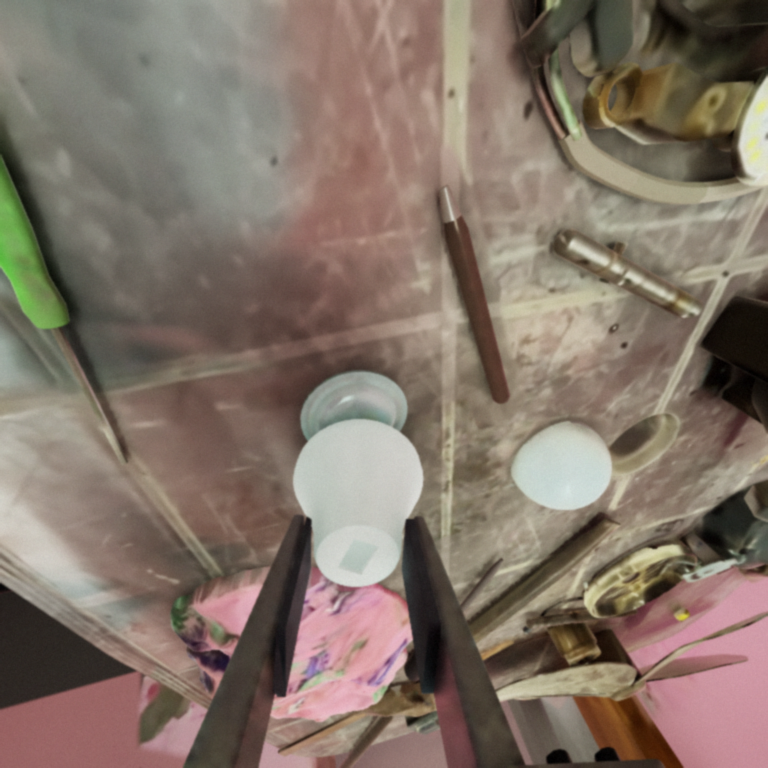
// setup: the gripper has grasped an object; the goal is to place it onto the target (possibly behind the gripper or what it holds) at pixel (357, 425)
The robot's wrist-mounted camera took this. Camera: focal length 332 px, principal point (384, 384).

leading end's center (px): (359, 472)
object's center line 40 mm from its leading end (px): (358, 540)
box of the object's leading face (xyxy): [297, 417, 419, 520]
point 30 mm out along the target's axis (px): (370, 475)
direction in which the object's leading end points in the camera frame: [-0.06, -0.36, 0.93]
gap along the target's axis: 0.88 cm
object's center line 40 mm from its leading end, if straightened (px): (377, 553)
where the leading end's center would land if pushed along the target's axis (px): (356, 459)
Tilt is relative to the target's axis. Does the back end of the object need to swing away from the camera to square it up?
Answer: Yes
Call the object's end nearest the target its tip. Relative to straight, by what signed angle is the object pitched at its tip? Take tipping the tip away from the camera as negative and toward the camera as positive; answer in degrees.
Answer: -13°
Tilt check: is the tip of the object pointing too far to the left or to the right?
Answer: right
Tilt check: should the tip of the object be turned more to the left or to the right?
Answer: left
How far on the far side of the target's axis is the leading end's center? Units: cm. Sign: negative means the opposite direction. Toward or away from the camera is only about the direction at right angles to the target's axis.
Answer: +2.09
